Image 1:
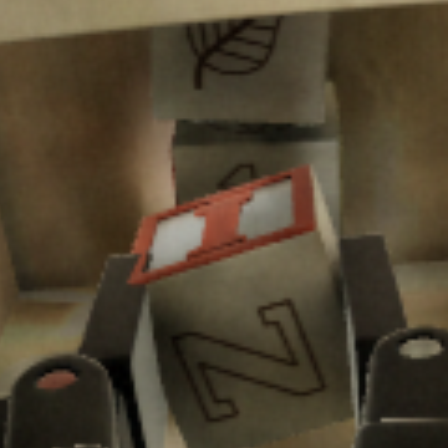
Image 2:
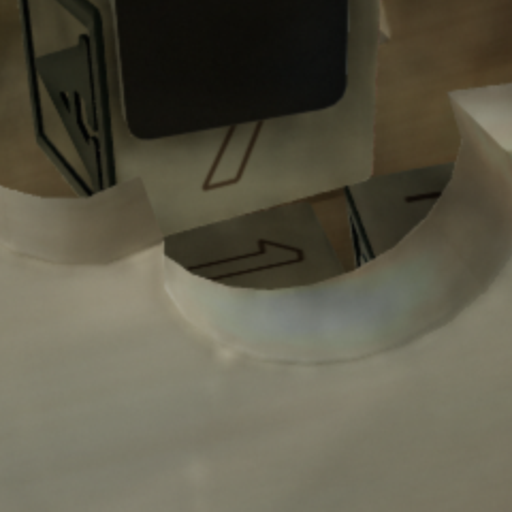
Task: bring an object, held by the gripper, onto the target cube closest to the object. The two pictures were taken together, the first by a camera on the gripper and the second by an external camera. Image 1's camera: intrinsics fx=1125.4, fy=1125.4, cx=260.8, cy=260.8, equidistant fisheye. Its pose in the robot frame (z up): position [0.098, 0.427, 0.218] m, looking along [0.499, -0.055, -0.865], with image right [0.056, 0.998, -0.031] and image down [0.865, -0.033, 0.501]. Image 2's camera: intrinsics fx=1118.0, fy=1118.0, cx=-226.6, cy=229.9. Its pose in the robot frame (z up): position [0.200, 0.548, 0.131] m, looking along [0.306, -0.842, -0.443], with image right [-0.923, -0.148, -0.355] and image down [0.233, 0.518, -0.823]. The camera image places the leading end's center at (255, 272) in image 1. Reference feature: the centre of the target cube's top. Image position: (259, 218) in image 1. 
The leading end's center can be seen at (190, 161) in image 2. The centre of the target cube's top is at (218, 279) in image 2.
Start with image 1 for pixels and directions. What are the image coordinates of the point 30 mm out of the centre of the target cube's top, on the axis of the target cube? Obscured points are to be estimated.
(253, 307)
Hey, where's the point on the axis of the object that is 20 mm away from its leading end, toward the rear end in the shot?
(253, 323)
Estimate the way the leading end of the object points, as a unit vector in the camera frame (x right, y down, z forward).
[0.01, -0.38, 0.92]
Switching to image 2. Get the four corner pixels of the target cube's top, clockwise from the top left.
(94, 245), (309, 196), (375, 323), (117, 373)
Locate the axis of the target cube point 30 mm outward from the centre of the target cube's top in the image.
(174, 82)
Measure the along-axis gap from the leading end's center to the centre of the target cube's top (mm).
19
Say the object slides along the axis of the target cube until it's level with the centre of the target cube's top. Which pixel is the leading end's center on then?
(216, 279)
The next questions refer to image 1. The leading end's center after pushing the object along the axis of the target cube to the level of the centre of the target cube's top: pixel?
(259, 219)
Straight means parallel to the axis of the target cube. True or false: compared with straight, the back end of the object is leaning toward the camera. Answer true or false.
true
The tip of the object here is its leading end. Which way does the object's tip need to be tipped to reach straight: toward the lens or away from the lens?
Toward the lens, by 8°.
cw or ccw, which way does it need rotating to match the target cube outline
cw
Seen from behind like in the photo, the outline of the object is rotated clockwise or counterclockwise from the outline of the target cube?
counterclockwise
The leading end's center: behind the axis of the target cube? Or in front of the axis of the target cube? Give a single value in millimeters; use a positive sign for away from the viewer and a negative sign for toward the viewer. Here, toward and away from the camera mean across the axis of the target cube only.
0
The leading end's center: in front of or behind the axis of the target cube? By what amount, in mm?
0 mm
